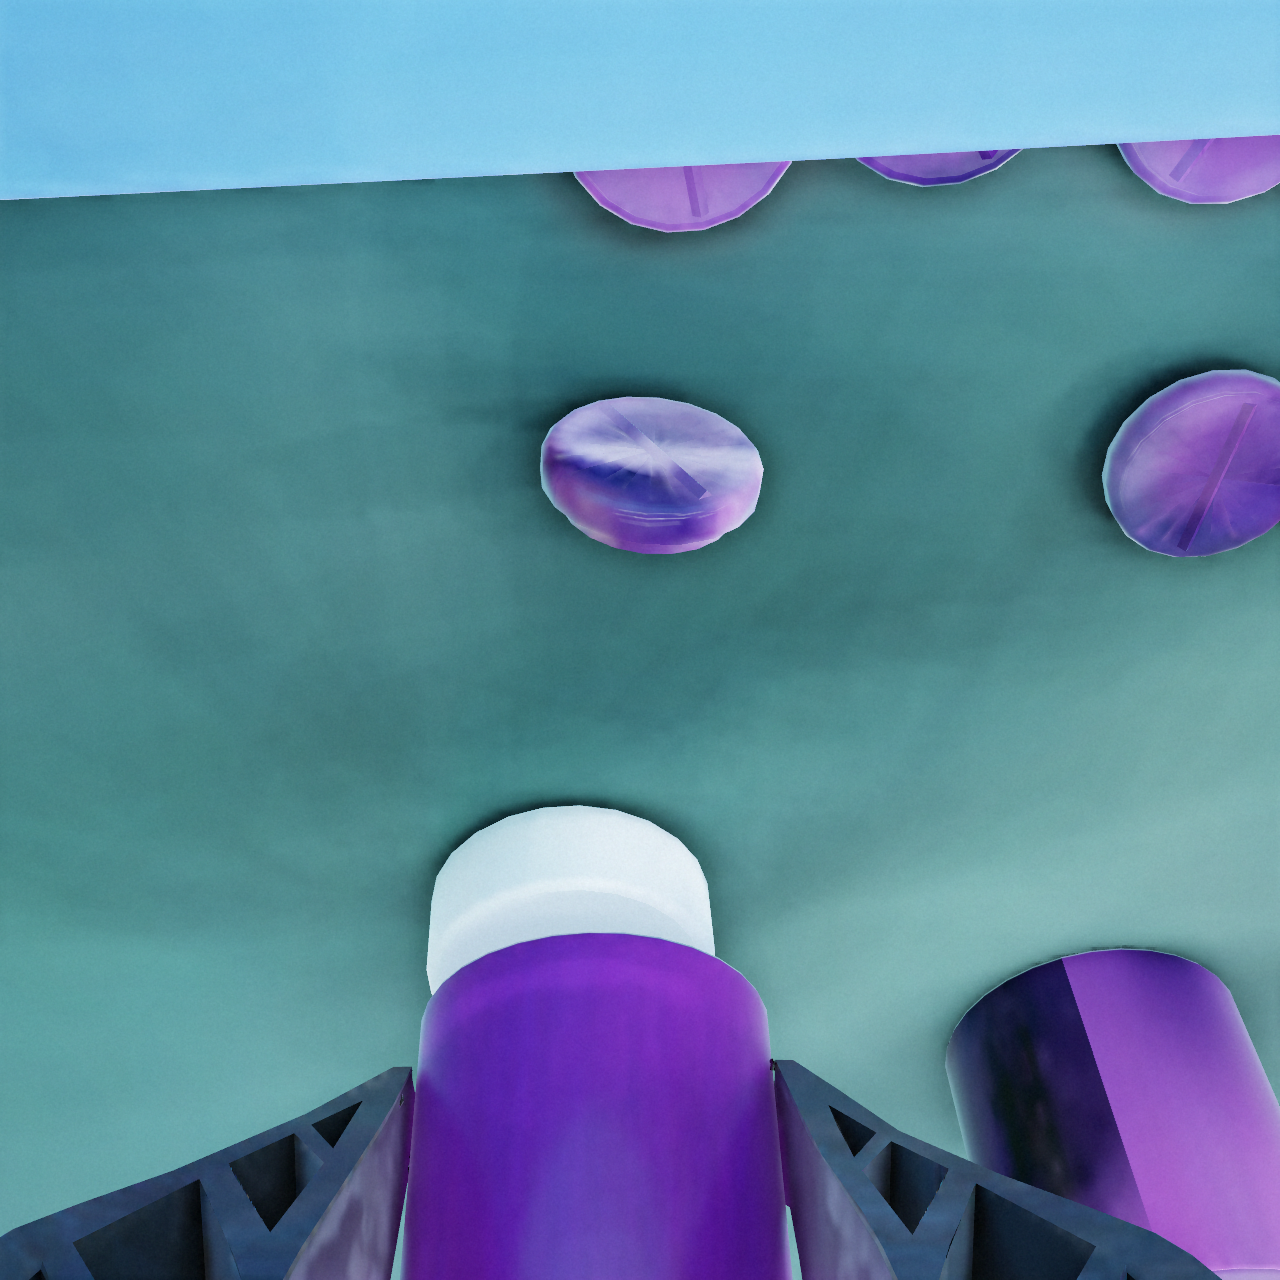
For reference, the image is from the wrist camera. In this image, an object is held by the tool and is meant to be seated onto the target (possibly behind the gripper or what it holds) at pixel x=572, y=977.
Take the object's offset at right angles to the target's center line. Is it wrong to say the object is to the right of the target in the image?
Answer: No

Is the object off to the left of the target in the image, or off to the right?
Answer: It's off to the right.

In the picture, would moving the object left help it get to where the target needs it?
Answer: Yes

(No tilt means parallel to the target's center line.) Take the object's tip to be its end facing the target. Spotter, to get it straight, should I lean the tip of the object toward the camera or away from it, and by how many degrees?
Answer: Away from the camera, 6°

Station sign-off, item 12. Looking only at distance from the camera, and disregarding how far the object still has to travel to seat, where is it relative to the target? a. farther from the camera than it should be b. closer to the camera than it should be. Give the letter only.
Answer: a

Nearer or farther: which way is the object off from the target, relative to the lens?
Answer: Farther

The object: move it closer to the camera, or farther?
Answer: Closer
